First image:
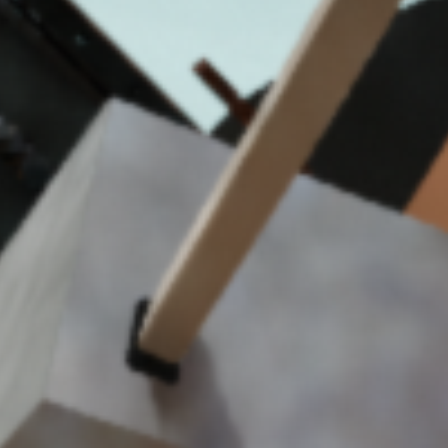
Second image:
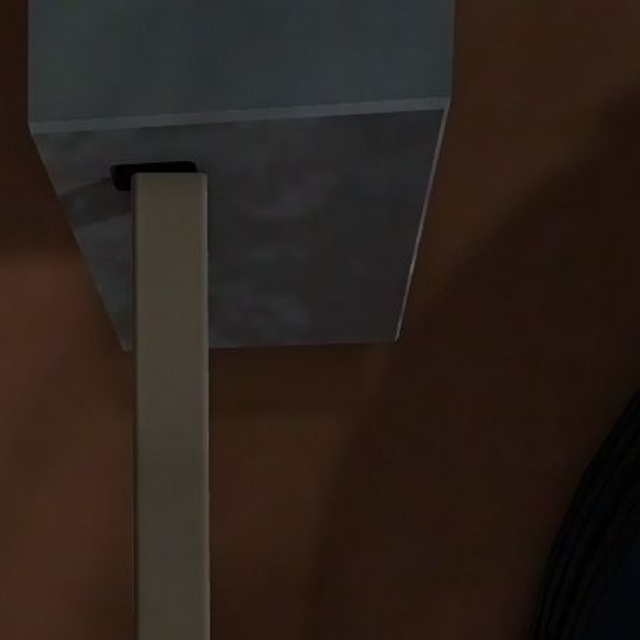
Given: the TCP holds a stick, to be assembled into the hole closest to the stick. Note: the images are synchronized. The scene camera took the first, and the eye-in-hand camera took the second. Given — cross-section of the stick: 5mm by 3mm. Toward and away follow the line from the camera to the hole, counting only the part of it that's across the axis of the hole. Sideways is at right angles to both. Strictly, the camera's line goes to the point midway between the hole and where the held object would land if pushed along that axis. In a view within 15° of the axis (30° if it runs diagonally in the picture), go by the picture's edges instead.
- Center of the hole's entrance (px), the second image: (154,176)
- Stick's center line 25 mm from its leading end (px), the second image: (170,557)
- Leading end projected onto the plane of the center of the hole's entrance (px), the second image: (168,177)
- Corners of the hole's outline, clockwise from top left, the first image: (138,294), (189,313), (177,386), (124,367)
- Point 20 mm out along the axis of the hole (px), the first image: (305,180)
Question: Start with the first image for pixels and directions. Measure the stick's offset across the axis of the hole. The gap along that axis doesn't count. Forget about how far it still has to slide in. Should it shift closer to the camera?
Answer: Yes
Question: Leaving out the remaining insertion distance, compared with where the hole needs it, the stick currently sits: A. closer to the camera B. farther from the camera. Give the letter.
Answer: B
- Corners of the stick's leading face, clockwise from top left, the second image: (131,172), (207,172), (204,199), (131,199)
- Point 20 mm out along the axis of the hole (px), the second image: (150,484)
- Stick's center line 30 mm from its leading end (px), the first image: (347,21)
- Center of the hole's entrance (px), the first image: (157,340)
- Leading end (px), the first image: (167,326)
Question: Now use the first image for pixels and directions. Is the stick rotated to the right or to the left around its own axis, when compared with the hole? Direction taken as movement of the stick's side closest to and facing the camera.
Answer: Left
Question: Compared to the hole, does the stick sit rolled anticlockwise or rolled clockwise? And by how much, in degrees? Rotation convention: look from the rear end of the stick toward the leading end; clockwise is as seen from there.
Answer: Clockwise, 8°
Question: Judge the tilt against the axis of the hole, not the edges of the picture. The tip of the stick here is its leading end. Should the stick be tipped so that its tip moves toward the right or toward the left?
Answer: Its tip should move toward the left.
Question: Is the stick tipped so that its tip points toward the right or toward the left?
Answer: Its tip points toward the right.
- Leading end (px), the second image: (168,186)
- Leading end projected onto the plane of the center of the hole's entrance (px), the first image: (164,330)
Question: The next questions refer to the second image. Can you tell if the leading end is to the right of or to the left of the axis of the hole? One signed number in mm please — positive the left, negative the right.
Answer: -0.9
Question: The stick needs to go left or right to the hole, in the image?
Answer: Left
